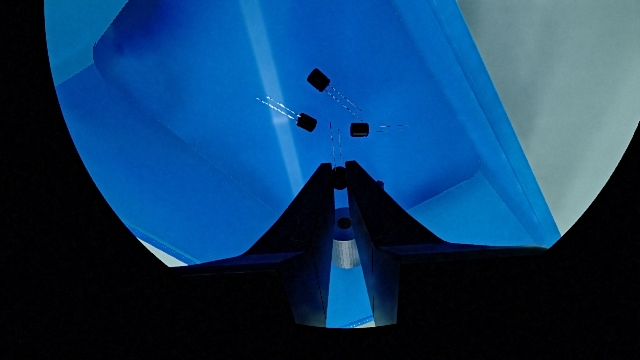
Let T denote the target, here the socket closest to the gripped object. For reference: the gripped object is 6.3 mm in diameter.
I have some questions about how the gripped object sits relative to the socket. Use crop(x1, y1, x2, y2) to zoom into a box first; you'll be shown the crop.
crop(250, 80, 430, 260)
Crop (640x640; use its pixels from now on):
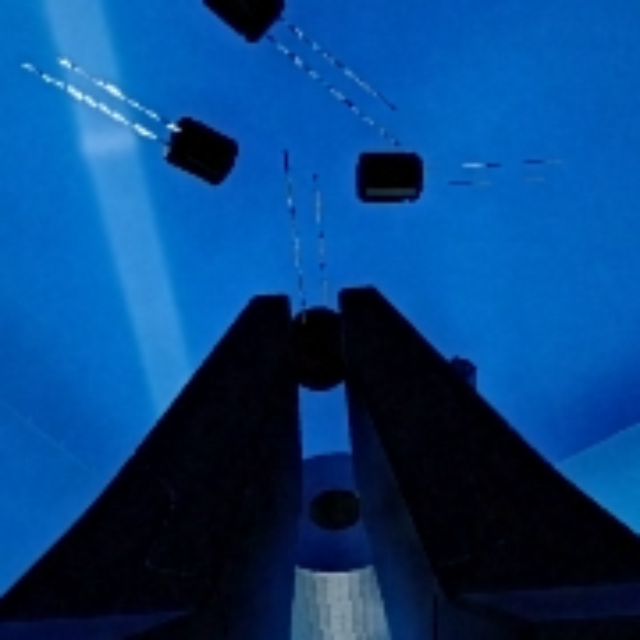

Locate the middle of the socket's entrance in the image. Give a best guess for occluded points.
(335, 509)

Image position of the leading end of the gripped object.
(321, 376)

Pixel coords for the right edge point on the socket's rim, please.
(363, 506)

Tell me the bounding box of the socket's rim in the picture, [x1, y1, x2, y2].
[308, 489, 363, 530]

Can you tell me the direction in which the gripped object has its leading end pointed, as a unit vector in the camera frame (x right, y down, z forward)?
[0.12, 0.79, 0.60]

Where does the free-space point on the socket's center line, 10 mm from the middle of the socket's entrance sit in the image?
(330, 456)

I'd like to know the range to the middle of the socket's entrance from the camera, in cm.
14.5 cm

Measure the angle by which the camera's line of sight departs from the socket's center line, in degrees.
42

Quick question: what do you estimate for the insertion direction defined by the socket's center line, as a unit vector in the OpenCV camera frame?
[0.13, 0.76, 0.63]

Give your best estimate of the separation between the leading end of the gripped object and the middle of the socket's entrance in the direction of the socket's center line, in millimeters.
25.3

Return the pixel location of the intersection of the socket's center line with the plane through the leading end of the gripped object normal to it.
(319, 364)

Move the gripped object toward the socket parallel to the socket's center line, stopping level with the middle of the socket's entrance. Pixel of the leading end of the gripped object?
(337, 522)

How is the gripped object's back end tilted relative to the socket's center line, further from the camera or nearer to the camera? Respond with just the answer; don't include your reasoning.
further

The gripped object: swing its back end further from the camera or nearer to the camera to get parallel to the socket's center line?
nearer

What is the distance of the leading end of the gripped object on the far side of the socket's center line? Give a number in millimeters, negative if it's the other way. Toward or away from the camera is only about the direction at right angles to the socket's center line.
-2.2

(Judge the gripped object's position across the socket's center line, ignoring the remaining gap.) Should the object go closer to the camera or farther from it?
Farther
